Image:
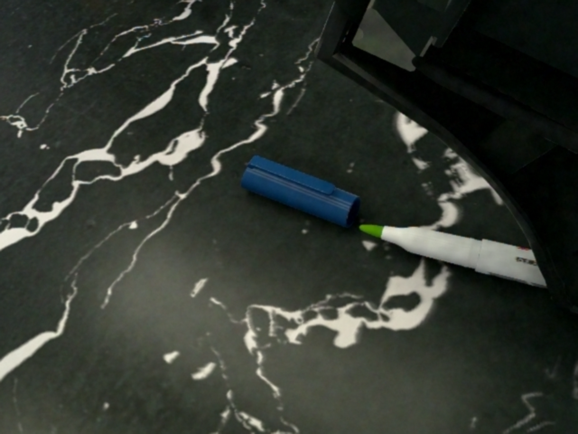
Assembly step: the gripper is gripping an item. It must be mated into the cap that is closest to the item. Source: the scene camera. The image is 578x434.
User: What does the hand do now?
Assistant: Swing the item's back end 8° toward the bottom of the picture and 5° toward the viewer, pivoting on its leading end. Move the item 3.6 mm toward the top of the picture and 2.9 mm away from the viewer. Then slide it straight in.

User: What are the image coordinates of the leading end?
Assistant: (359, 226)

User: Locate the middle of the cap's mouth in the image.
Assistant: (353, 212)

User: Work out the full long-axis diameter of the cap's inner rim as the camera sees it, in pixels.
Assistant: 28 px

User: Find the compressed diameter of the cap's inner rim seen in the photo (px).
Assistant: 8 px

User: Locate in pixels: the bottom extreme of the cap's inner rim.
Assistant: (348, 225)

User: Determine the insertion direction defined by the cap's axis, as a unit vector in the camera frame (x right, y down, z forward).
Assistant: [-0.86, -0.35, 0.38]

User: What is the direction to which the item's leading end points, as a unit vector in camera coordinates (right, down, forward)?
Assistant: [-0.93, -0.22, 0.30]

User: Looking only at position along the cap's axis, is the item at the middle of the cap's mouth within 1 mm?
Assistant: no

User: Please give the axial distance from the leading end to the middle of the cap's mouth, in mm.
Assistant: 4.5 mm

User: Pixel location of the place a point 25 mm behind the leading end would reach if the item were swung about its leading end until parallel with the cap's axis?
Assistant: (434, 256)

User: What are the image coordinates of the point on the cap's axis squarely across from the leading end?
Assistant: (365, 217)

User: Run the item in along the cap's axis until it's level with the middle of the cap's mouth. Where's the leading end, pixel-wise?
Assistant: (346, 221)
